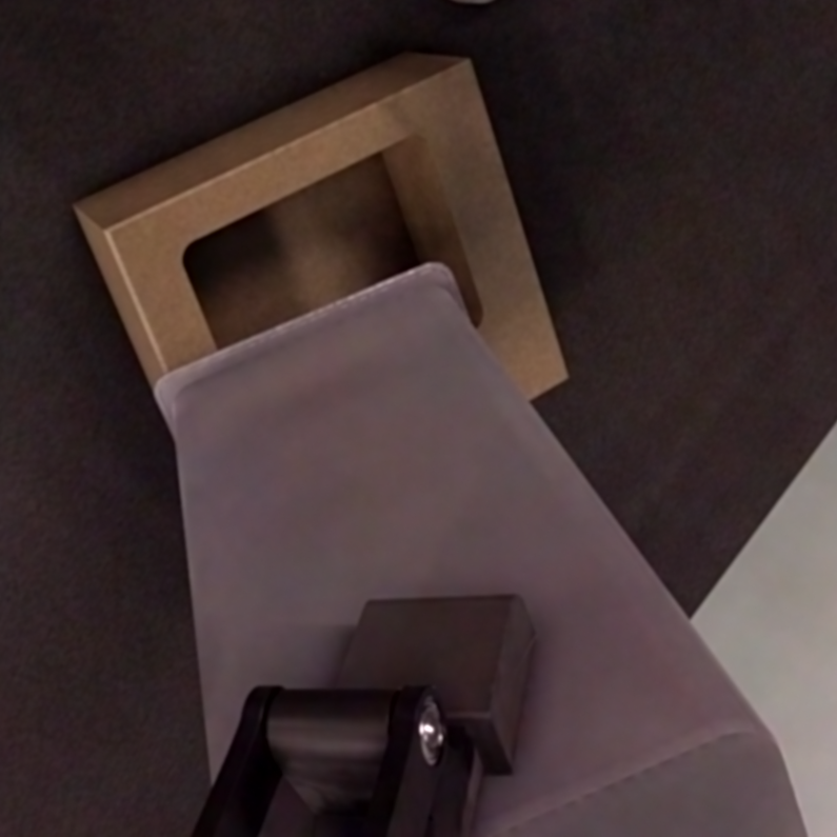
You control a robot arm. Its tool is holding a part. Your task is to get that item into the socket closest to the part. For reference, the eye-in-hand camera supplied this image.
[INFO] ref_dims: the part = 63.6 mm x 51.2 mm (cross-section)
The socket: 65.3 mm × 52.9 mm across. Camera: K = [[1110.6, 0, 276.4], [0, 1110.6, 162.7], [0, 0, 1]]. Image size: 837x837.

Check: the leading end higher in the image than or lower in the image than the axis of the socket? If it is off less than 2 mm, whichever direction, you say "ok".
lower

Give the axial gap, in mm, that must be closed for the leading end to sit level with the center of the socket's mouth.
31 mm

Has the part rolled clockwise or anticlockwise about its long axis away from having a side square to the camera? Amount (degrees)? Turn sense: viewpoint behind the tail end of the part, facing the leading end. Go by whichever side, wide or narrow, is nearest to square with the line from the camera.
anticlockwise, 1°

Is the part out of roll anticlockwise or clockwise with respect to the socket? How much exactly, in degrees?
anticlockwise, 2°

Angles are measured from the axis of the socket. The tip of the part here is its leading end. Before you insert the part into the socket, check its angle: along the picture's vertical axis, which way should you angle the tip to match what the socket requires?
Down

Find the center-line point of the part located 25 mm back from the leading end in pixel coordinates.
(366, 487)

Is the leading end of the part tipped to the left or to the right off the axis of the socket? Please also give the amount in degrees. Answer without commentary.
right, 14°

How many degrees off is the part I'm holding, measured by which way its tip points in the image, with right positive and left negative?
14°

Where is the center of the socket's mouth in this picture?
(342, 288)

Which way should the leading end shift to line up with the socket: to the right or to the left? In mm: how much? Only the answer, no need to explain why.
right, 15 mm

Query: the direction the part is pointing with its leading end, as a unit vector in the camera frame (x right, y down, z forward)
[-0.13, -0.25, 0.96]

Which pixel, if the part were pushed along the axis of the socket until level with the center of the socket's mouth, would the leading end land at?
(282, 374)

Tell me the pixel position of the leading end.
(341, 422)
